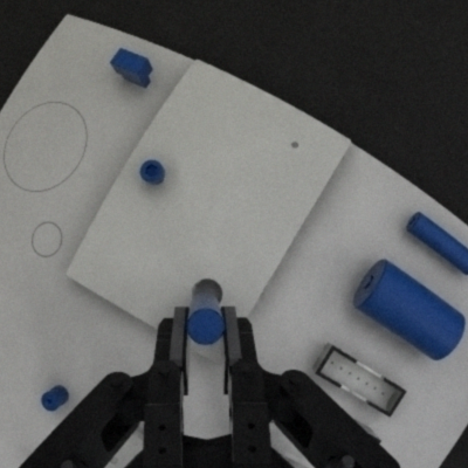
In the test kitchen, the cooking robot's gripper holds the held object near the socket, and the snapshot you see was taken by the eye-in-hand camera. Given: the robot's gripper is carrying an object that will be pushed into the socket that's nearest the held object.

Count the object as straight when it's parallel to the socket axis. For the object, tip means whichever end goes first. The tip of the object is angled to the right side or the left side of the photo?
It is angled to the left side.
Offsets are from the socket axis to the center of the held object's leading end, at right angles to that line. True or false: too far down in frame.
True
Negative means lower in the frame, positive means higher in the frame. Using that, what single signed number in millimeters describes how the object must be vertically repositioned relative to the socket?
+6.6 mm
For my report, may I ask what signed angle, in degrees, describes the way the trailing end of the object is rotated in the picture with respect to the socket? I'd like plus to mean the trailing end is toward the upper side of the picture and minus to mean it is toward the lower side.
-6°
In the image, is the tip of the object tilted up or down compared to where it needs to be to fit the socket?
up
